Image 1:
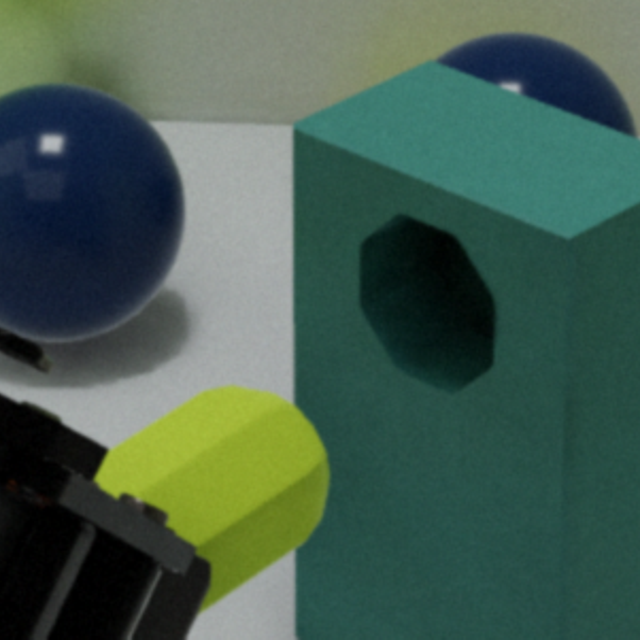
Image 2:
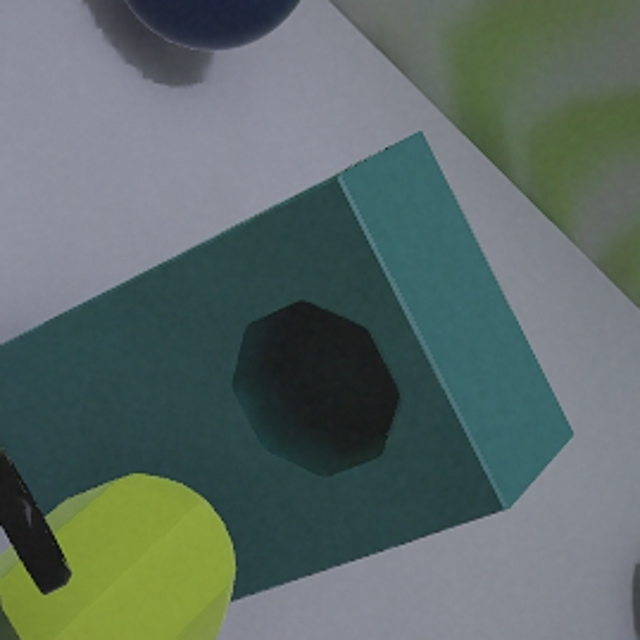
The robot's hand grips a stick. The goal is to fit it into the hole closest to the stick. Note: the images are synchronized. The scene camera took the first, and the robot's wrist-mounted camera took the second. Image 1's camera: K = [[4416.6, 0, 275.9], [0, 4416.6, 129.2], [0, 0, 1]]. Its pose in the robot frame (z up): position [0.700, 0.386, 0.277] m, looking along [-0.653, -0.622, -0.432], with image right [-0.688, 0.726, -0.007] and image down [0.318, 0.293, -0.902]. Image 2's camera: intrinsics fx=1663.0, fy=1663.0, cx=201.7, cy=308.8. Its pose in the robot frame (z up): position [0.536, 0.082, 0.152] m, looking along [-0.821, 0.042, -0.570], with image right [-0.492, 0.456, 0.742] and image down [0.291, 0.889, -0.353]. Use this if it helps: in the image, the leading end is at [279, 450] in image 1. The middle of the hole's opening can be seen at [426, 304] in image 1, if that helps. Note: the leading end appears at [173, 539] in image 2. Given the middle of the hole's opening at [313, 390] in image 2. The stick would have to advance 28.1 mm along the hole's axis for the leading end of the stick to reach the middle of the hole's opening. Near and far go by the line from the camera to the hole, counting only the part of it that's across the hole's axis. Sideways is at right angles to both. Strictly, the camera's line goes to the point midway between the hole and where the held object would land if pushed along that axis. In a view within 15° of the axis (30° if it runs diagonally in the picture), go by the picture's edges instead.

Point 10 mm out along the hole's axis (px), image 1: [364, 336]
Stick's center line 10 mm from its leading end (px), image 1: [218, 490]
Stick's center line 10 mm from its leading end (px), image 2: [121, 588]
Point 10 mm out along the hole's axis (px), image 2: [272, 420]
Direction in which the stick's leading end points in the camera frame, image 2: [0.49, -0.36, 0.79]
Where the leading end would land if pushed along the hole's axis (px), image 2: [298, 439]
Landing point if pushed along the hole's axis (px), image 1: [457, 356]

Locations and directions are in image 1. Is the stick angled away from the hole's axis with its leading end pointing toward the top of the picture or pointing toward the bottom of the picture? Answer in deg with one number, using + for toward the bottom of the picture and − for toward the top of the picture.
-4

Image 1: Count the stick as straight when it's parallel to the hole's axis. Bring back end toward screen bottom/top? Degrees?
Toward screen top, 4°

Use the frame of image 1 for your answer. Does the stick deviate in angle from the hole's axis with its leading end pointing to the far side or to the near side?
Far side

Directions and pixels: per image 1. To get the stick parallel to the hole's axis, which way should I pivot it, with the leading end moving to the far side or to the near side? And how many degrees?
2° to the near side

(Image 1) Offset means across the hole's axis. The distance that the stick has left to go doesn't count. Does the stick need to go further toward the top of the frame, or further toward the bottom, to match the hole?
Further toward the top

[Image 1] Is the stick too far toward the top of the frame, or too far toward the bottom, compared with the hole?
Too far toward the bottom

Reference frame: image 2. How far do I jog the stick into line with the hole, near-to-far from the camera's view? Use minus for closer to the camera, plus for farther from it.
-5.7 mm

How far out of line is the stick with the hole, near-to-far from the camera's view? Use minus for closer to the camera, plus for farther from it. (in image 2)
+5.7 mm
